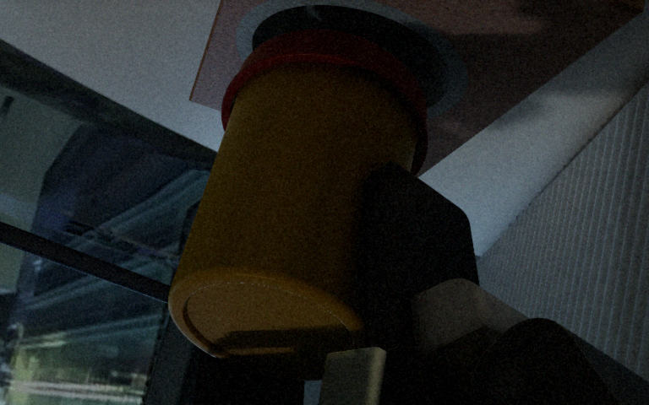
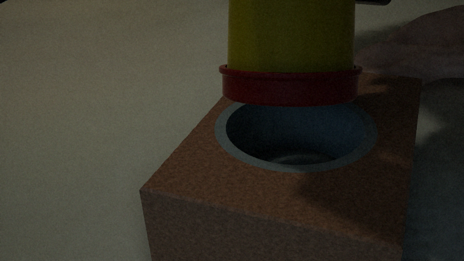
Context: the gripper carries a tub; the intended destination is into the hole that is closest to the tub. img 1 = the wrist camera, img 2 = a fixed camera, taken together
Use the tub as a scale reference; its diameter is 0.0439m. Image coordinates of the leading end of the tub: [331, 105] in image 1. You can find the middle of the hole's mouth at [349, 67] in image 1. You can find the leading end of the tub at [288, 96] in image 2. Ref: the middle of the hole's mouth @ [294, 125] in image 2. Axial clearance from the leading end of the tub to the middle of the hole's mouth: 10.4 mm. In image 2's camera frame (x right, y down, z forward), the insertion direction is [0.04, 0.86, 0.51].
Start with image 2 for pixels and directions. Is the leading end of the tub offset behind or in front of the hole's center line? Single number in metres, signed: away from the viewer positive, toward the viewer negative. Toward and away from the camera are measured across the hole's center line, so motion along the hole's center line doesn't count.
0.0003

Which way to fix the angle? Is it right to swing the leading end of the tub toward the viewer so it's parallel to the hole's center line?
no

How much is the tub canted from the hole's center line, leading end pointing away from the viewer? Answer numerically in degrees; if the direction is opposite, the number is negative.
-18
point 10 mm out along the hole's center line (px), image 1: [340, 106]
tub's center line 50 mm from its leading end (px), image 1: [277, 298]
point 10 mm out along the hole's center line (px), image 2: [295, 98]
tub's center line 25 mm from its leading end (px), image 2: [290, 14]
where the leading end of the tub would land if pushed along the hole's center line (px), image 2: [288, 124]
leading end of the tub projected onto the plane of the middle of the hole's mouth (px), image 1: [341, 64]
